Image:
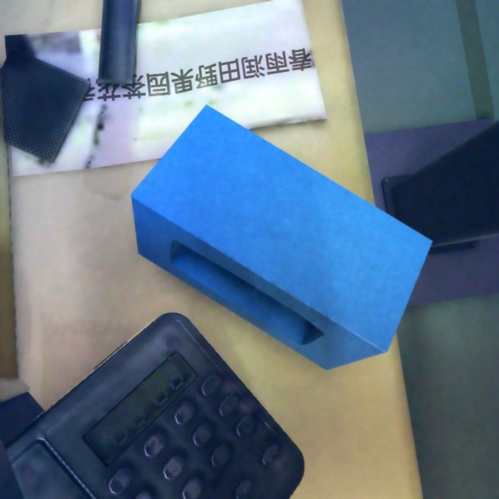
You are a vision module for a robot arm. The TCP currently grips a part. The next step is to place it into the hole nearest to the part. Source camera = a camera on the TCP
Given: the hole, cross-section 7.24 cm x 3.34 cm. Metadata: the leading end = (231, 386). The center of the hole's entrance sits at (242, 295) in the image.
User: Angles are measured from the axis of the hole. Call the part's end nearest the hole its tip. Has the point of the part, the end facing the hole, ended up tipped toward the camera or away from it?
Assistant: Away from it

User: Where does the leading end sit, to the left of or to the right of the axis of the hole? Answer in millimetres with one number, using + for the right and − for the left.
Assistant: +13.9

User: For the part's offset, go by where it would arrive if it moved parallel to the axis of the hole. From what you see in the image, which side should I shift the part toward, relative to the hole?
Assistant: The left

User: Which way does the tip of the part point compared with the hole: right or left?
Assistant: Right

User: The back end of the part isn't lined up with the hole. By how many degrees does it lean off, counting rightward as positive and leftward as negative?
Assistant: -13°

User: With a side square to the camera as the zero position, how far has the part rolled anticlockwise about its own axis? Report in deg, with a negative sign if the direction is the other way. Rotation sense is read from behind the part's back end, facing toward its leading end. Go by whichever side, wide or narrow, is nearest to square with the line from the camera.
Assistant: -13

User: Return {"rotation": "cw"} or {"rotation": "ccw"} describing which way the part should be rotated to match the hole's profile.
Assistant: {"rotation": "ccw"}

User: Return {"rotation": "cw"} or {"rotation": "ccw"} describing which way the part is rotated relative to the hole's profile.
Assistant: {"rotation": "cw"}

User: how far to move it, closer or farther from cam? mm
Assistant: farther, 18.5 mm

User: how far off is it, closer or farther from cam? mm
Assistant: closer, 18.5 mm

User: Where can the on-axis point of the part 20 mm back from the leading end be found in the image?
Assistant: (190, 430)

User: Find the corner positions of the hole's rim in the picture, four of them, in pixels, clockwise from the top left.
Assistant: (171, 235), (329, 332), (302, 346), (169, 263)

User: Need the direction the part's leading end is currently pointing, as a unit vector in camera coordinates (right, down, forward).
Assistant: [0.64, -0.55, 0.54]

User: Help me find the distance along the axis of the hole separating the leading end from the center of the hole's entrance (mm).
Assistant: 36.8

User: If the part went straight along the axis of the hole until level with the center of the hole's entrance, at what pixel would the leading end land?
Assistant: (279, 299)
